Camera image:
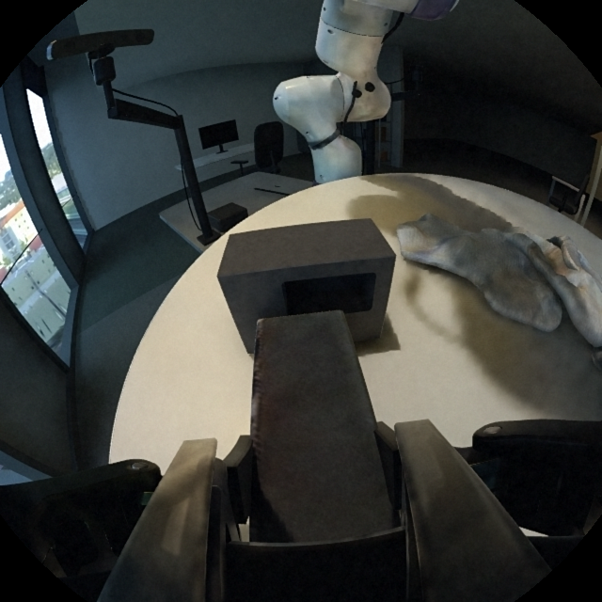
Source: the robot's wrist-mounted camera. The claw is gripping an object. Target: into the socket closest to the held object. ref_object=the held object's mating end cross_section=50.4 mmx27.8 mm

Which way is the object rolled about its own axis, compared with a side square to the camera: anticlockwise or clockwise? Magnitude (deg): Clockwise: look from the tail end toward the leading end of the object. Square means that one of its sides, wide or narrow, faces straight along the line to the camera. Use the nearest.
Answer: anticlockwise, 1°
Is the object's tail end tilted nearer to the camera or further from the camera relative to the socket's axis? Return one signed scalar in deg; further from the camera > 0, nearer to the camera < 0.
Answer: -6
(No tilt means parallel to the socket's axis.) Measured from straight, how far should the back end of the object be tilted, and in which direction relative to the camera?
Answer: 6°, away from the camera
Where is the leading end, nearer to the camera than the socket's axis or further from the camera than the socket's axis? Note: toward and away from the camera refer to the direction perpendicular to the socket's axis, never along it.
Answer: further
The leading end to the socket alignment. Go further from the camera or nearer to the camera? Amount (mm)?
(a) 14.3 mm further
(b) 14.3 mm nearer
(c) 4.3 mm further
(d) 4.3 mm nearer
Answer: b
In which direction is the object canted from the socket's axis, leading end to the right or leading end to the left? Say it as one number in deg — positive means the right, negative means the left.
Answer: -1
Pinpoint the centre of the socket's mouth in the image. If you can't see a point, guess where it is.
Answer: (330,297)
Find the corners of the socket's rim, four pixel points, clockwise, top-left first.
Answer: (280,282), (376,271), (371,310), (288,320)
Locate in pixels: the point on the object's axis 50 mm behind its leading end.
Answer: (310,401)
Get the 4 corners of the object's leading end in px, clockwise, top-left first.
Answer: (257,317), (342,307), (342,339), (265,349)
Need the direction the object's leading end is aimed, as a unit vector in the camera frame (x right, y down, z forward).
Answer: [-0.07, -0.59, 0.80]
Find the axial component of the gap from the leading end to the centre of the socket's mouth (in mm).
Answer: 8.7 mm
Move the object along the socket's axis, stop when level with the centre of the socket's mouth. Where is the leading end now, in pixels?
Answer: (300,319)
